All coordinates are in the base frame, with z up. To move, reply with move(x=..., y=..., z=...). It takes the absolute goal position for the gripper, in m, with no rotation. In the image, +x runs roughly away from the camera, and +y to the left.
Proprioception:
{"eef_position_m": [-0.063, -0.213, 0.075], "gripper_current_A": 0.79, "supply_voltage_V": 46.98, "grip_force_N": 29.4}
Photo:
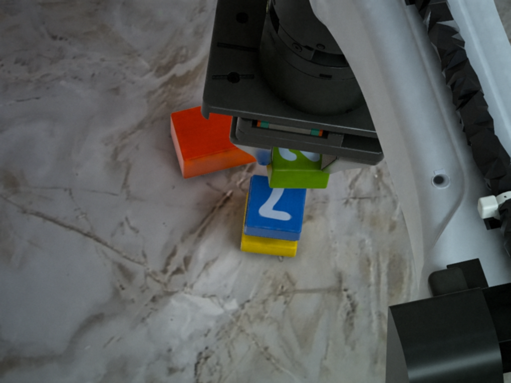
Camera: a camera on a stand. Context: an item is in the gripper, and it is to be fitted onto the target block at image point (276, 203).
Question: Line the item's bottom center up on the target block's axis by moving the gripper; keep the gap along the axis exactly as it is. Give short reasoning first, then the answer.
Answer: Now at [-0.063, -0.213, 0.075]
Move by [-0.011, 0.007, 0.000]
x: -0.063 - 0.011 = -0.074
y: -0.213 + 0.007 = -0.206
z: 0.075 + 0.000 = 0.075
Final answer: move(x=-0.074, y=-0.206, z=0.075)
